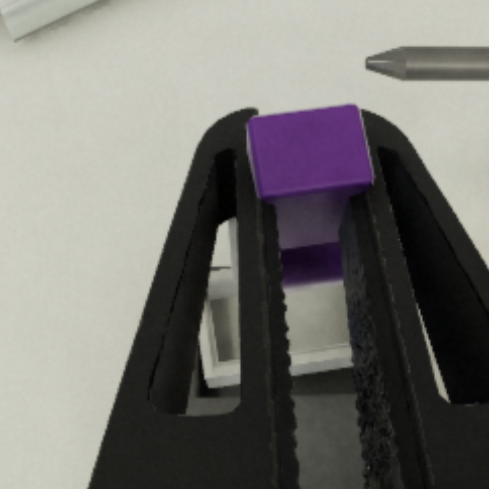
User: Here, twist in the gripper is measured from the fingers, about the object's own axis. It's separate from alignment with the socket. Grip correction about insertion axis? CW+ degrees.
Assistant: +7°

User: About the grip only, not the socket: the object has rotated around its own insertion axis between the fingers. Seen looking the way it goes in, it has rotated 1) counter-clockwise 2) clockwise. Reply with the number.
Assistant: 1

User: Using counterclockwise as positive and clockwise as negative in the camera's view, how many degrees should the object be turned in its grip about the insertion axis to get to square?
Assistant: -7°

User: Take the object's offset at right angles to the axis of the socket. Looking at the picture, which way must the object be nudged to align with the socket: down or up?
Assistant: Down

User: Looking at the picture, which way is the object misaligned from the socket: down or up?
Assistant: Up

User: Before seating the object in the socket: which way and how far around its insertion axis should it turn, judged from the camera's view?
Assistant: clockwise 7°

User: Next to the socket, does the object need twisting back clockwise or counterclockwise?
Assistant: clockwise

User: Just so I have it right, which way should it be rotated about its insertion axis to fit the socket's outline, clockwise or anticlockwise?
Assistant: Clockwise
